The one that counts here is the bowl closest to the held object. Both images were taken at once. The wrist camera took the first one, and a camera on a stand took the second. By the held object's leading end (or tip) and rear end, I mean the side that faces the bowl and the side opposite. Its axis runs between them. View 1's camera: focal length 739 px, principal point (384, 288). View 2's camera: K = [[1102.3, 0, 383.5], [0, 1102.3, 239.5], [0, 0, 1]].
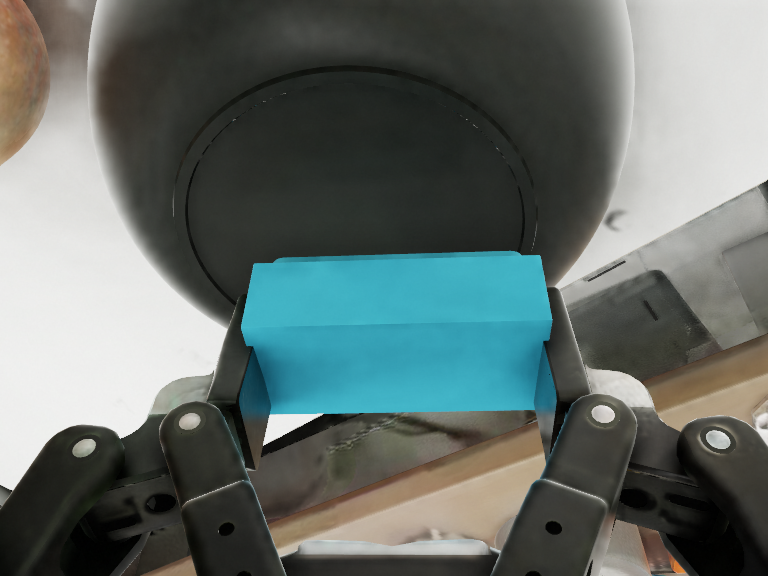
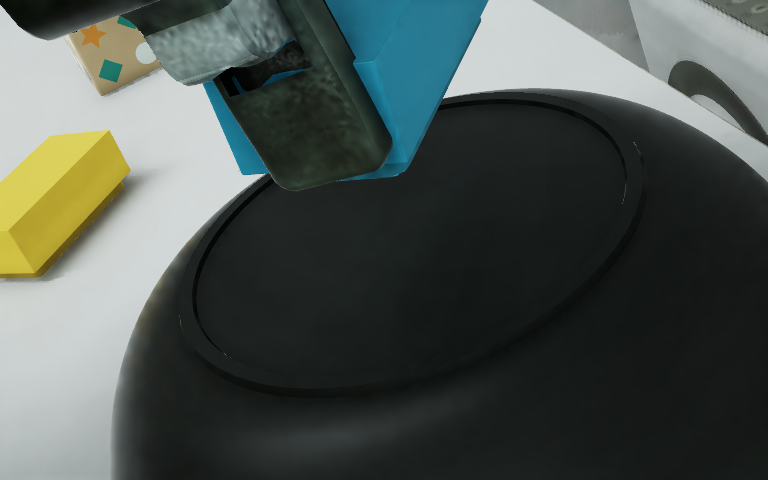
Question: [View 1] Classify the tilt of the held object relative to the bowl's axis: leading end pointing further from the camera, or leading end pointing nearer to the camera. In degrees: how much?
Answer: Nearer, 2°
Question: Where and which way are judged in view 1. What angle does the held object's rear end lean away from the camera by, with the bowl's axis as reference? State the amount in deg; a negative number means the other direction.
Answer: 2
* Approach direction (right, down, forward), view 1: [0.01, -0.69, 0.72]
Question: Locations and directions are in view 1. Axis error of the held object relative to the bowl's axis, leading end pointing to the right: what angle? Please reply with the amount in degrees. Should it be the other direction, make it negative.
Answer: 0
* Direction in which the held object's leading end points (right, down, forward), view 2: [0.29, 0.79, 0.55]
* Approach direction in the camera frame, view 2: [0.32, 0.79, 0.52]
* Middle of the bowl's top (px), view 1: (355, 234)
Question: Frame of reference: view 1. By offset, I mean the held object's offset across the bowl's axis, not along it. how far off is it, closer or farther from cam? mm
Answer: closer, 0.6 mm
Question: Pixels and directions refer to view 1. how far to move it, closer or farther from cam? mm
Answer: farther, 0.6 mm
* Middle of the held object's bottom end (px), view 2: (385, 95)
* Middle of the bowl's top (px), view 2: (402, 222)
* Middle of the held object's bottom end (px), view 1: (398, 292)
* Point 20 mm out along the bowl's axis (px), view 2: (369, 137)
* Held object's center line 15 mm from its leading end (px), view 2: (362, 26)
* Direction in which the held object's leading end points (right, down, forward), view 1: [0.02, -0.72, 0.69]
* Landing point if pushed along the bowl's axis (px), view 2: (420, 189)
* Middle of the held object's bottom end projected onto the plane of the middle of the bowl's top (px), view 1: (398, 233)
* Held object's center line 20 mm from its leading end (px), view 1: (398, 357)
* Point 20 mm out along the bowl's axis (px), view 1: (352, 286)
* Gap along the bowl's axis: 22.5 mm
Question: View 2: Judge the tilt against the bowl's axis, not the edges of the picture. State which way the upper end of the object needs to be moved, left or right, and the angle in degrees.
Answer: Left, 2 degrees
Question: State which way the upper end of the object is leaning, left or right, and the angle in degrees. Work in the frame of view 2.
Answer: Right, 2 degrees
